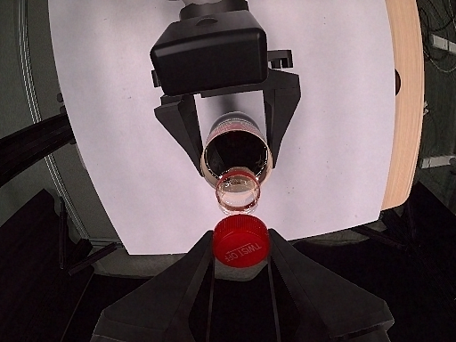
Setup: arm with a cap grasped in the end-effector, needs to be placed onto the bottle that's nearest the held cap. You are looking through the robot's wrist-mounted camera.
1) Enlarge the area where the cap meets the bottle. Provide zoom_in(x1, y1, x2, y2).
zoom_in(180, 150, 310, 280)
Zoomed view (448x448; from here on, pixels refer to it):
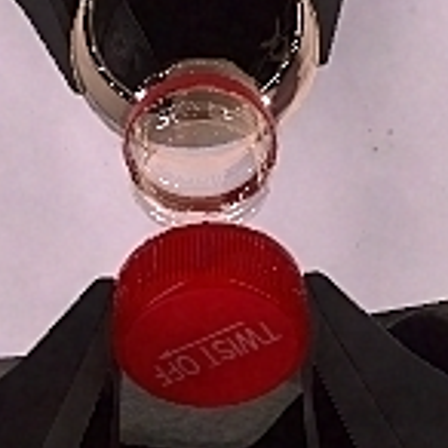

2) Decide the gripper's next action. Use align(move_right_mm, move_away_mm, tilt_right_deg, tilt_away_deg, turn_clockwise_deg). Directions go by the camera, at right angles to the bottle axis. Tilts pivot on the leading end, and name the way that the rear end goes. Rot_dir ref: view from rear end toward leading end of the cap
align(-0.3, -4.4, 1, 0, 0)

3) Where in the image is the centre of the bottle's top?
(202, 184)

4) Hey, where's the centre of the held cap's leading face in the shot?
(209, 294)

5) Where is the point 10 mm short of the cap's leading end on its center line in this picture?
(211, 339)

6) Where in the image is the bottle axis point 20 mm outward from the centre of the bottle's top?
(205, 254)

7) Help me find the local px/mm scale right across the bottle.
5.5

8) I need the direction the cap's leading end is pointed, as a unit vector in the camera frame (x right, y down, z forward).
[0.02, -0.43, 0.90]

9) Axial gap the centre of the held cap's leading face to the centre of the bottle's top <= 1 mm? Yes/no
No

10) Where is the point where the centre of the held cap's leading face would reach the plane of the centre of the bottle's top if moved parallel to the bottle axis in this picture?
(204, 204)

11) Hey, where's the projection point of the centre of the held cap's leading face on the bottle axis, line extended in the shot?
(206, 273)
